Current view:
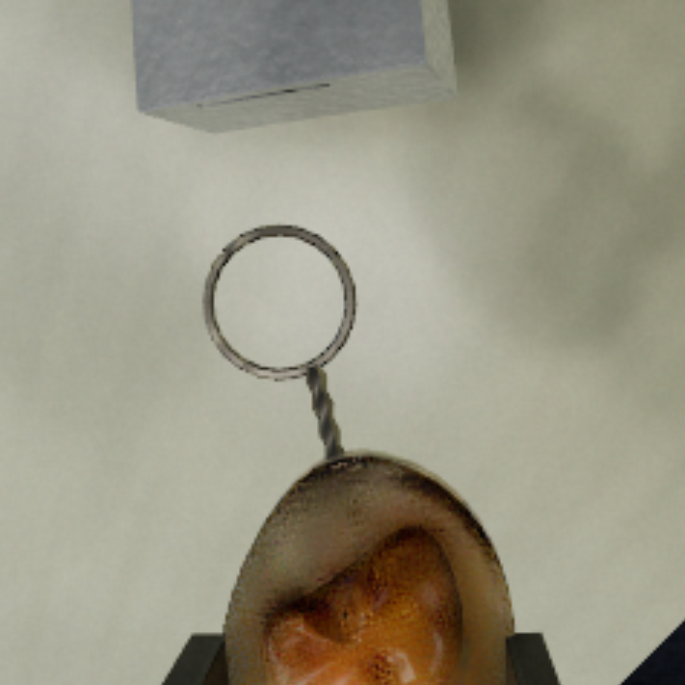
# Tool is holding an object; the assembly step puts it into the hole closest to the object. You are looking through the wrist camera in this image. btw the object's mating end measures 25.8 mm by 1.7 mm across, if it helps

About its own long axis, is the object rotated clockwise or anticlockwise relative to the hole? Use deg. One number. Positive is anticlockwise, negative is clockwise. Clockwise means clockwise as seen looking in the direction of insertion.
-11
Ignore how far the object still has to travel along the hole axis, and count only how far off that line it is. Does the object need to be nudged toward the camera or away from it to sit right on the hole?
Away from it
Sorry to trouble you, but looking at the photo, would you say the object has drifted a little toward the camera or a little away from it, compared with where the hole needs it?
toward
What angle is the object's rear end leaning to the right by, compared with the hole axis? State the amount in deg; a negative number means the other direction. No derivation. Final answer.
-1
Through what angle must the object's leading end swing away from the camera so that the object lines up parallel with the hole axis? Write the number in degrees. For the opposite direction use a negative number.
+1
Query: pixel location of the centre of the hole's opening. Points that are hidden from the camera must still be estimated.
x=261, y=95
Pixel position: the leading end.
x=271, y=225
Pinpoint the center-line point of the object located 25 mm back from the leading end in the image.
x=285, y=374
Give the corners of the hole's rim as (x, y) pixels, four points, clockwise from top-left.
x=193, y=106, x=329, y=83, x=333, y=85, x=198, y=108
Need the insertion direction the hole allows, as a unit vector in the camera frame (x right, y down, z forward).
[-0.09, -0.99, -0.12]
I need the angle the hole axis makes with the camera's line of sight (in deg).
78
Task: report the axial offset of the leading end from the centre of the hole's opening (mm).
25.1
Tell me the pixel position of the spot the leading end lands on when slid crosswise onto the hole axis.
x=273, y=230
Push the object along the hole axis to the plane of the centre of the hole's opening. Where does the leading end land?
x=258, y=77
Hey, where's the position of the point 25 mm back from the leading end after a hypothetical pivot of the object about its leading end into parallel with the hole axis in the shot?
x=286, y=374
